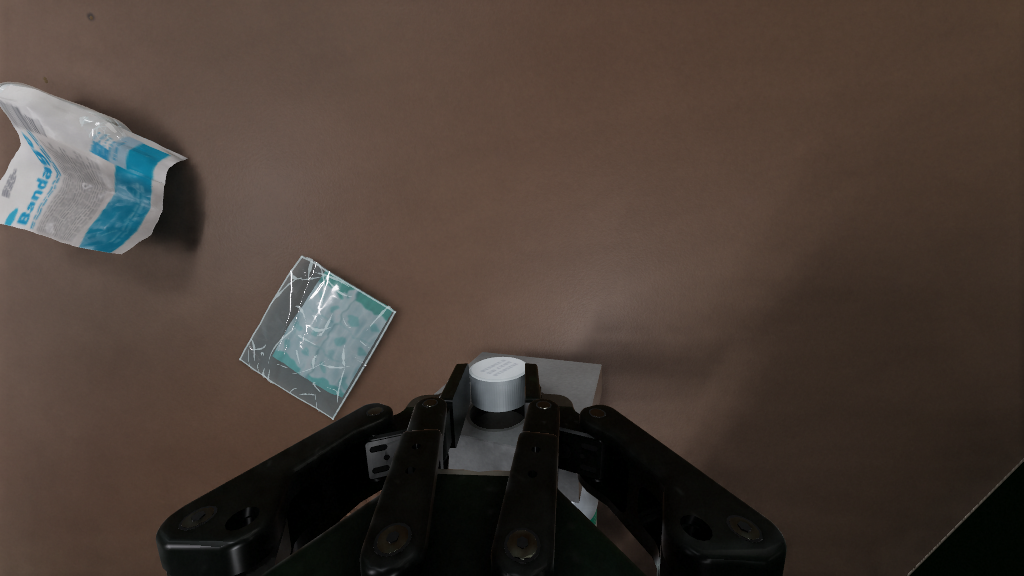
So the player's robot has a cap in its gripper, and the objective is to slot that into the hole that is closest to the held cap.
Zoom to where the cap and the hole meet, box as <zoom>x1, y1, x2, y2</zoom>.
<zoom>450, 350, 560, 460</zoom>
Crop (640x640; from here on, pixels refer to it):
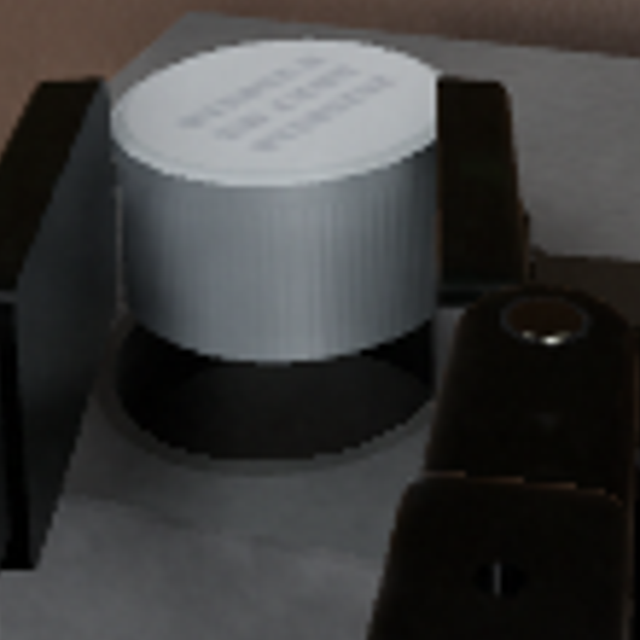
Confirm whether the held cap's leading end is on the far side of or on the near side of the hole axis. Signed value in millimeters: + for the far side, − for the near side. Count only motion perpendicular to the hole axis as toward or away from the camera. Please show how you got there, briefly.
Leading end at (293,269), hole at (283,353)
Gap along the axis ≈ 10.1 mm
Pushed straight in, it lands at (301,372)
Its miss has a component of 20.1 px to the near side
Scale that way ≈ 6.45 px/mm
Offset = 20.1 / 6.45 = 3.1 mm
Final answer: -3.1
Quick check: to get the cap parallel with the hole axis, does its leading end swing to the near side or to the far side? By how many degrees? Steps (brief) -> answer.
Leading end at (293,269)
10 mm back along its center line: (288,162)
If it were straight, that would be at (286,164)
The difference has a component of 2.1 px to the far side
At about 5.45 px/mm, that's 2.1 / 5.45 = 0.4 mm
Its tail end leans asin(0.4 / 10) = 2° that way, so its leading end points to the near side
Final answer: Far side, 2°
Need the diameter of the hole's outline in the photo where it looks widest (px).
339 px
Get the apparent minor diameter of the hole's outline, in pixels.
195 px
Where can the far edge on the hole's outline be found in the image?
(277,264)
